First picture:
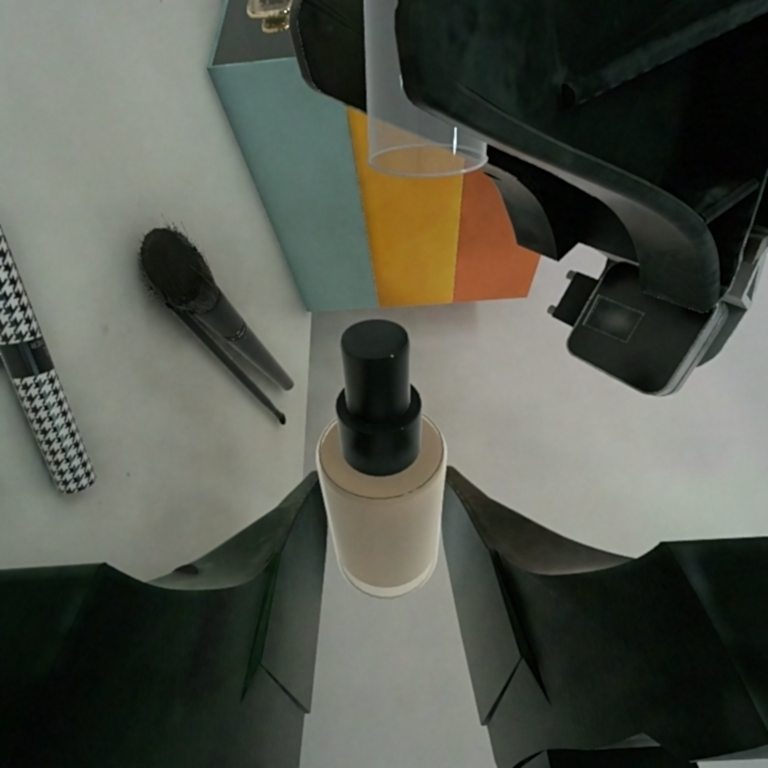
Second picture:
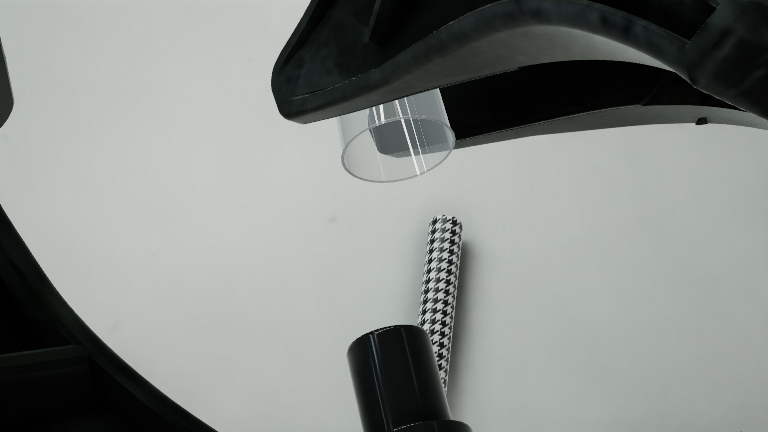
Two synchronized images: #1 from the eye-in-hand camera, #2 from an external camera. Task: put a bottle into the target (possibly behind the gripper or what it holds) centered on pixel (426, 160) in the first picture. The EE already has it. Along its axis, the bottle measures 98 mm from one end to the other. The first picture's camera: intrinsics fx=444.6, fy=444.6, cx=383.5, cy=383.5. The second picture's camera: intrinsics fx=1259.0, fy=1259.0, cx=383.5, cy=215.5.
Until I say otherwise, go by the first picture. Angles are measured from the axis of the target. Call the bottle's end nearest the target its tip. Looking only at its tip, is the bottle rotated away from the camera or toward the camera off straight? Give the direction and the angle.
Toward the camera, 2°

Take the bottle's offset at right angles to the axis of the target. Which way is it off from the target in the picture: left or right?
Left

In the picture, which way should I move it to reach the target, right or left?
right

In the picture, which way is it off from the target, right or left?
left

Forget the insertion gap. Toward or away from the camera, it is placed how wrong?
Too much toward the camera

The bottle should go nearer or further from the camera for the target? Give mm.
Further, 8.6 mm.

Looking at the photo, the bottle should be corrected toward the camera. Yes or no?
No
